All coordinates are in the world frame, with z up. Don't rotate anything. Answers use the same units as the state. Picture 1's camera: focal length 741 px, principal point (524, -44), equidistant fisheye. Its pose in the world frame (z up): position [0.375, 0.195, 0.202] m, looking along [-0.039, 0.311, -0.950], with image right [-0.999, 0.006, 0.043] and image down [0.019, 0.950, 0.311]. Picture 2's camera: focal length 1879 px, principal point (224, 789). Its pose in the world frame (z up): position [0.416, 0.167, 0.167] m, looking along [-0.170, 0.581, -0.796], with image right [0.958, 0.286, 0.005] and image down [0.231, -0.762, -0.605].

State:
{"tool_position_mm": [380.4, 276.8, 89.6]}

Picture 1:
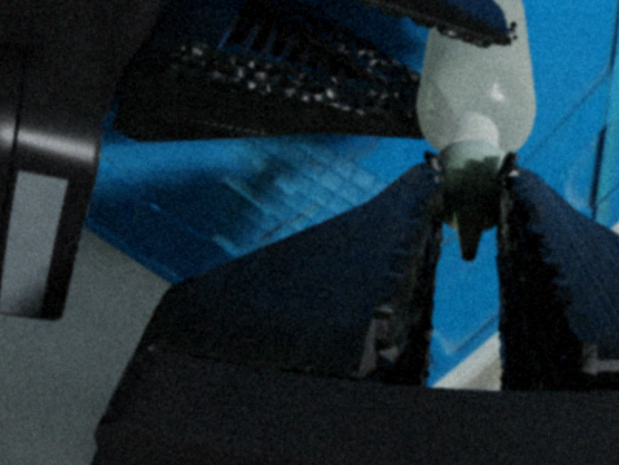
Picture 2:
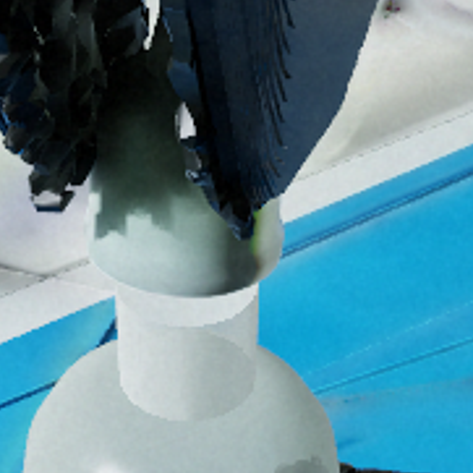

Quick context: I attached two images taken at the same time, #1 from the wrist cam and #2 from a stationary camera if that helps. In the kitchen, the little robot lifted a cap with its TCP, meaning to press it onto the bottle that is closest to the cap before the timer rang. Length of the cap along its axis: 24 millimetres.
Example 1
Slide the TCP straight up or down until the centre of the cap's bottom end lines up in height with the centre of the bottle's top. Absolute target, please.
[380.4, 276.8, 86.4]
